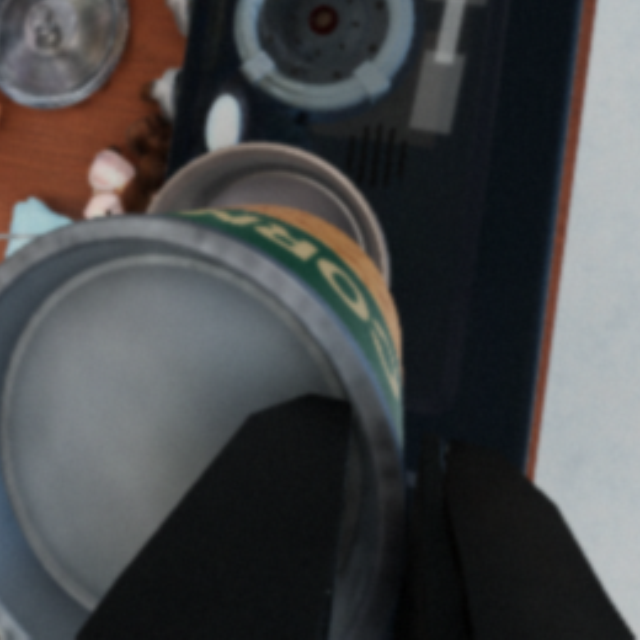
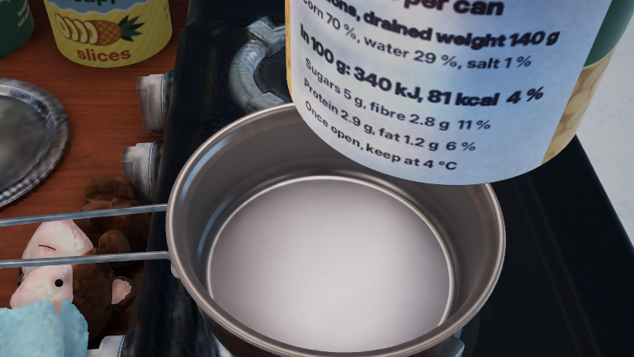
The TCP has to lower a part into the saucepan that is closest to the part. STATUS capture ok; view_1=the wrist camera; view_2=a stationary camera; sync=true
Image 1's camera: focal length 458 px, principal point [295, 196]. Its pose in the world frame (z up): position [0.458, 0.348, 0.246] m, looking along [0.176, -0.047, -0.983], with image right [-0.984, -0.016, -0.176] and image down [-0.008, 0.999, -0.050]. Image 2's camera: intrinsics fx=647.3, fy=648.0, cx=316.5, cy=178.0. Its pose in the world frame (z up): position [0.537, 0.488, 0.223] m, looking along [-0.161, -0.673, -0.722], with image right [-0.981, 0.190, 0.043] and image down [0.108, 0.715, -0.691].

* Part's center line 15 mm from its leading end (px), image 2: [444, 18]

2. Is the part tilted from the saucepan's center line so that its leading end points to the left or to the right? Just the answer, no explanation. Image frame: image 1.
Right
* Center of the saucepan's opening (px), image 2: [337, 210]
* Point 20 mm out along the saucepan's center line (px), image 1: [238, 282]

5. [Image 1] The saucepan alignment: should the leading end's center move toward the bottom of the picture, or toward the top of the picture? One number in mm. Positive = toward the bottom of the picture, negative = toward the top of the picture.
-8.6
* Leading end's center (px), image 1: [262, 338]
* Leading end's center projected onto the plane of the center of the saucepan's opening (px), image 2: [401, 225]
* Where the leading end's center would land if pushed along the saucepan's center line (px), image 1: [299, 300]
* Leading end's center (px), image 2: [433, 72]
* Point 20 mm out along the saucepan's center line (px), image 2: [342, 161]

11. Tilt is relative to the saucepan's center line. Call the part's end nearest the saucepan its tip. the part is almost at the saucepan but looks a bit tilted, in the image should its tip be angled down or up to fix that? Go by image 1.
its tip should be angled down.

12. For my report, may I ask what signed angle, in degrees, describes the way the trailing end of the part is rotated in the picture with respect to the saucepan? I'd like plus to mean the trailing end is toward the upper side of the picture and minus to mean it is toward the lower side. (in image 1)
-4°
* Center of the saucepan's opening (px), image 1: [254, 275]
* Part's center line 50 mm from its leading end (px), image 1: [157, 456]
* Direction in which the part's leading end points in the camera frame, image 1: [0.22, -0.03, 0.98]
